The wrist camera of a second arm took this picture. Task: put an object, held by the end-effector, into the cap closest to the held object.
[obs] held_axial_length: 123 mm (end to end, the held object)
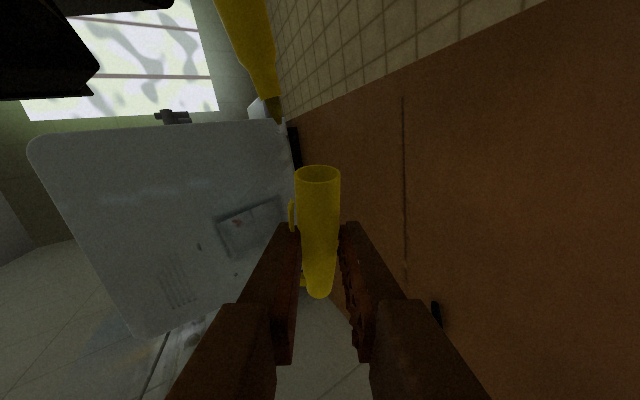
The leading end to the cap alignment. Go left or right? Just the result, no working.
Right
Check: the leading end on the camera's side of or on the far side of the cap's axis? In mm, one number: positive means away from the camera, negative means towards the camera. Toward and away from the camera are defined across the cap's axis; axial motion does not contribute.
1.6
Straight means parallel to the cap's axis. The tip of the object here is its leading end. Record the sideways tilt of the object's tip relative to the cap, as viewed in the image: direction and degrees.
Right, 13°
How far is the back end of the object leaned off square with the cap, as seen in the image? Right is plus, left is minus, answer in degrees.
-13°
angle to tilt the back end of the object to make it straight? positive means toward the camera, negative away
+5°
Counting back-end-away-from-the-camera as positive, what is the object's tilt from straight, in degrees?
5 degrees
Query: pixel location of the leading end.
[279, 124]
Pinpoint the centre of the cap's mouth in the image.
[317, 173]
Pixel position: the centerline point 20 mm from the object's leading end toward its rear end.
[246, 22]
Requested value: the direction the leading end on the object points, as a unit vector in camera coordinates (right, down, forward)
[0.24, 0.86, 0.46]
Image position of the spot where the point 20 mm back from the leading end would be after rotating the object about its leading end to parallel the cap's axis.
[267, 16]
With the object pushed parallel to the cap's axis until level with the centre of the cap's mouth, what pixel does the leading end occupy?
[285, 172]
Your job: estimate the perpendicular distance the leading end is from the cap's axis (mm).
9.2 mm
